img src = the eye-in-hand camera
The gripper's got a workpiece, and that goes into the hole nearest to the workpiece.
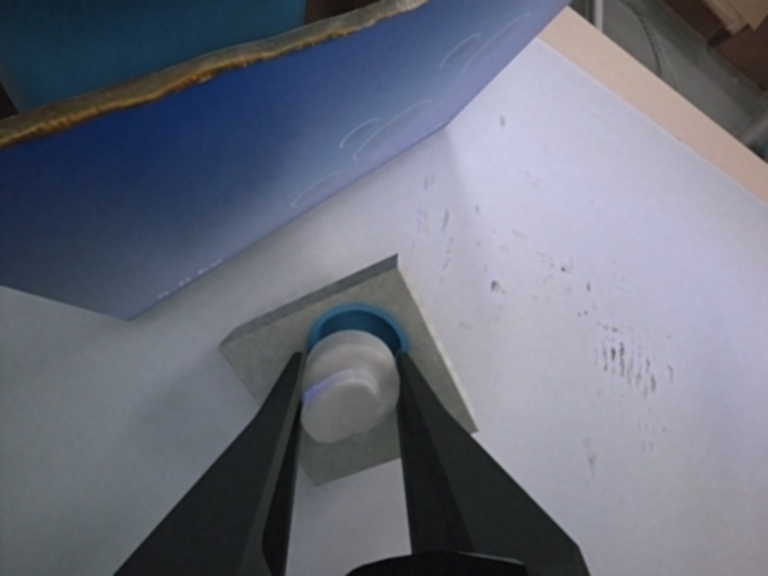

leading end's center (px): (350, 372)
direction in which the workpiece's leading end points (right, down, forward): [-0.10, -0.24, 0.97]
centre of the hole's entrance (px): (357, 350)

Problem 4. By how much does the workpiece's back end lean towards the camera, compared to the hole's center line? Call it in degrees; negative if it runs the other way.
+8

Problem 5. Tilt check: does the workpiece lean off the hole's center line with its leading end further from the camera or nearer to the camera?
further
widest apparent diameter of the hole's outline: 89 px
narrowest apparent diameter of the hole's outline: 78 px
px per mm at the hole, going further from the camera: 2.2
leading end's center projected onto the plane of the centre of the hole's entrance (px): (354, 354)

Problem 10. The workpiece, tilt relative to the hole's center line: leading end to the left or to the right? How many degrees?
left, 7 degrees

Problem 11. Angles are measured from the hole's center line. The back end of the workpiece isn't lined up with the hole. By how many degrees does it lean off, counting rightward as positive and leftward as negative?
+7°

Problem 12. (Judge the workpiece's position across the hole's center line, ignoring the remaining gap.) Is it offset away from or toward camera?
Away

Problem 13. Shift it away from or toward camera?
Toward
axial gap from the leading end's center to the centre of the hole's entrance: 12.9 mm
